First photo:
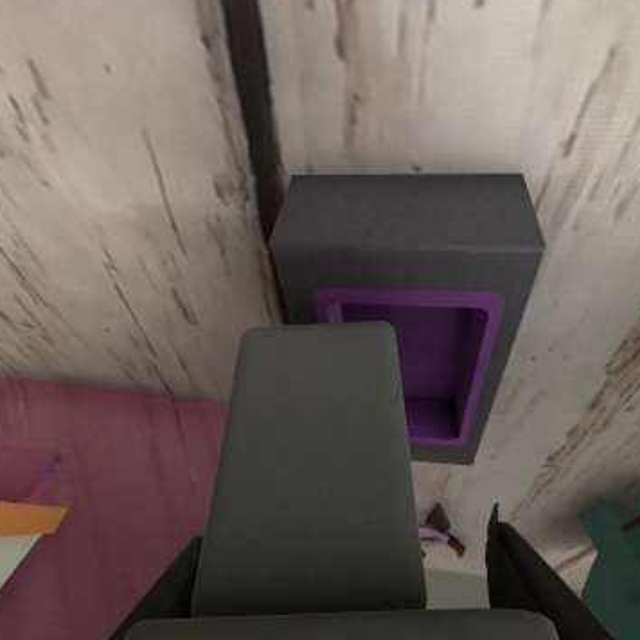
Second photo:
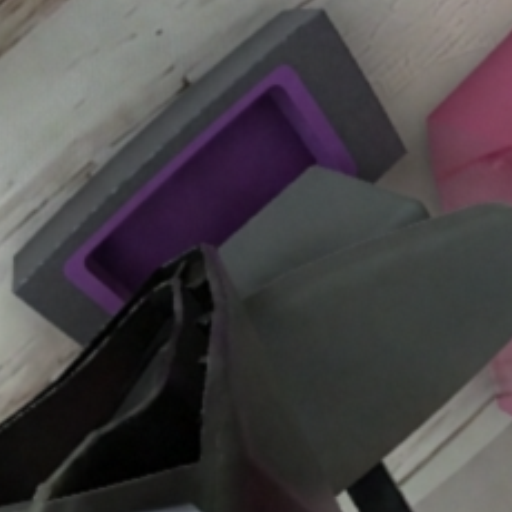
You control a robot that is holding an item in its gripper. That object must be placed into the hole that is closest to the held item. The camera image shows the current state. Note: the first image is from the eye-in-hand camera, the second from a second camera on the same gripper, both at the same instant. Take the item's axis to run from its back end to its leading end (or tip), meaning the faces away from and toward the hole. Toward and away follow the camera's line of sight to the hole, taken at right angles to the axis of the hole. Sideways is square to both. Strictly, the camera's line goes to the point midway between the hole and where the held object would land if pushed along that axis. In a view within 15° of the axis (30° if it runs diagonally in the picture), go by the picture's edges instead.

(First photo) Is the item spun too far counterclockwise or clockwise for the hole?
Clockwise
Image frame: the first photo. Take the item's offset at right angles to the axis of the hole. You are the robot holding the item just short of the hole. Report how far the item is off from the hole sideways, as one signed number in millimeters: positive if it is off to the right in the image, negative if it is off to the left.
-21 mm
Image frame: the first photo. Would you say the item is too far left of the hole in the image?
Yes
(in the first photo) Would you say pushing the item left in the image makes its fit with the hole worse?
Yes
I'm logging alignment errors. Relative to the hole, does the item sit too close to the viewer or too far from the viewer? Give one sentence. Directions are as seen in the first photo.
It sits too close to the viewer.
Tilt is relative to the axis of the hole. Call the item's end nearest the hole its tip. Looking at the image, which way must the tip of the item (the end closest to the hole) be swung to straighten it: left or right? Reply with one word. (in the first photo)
right
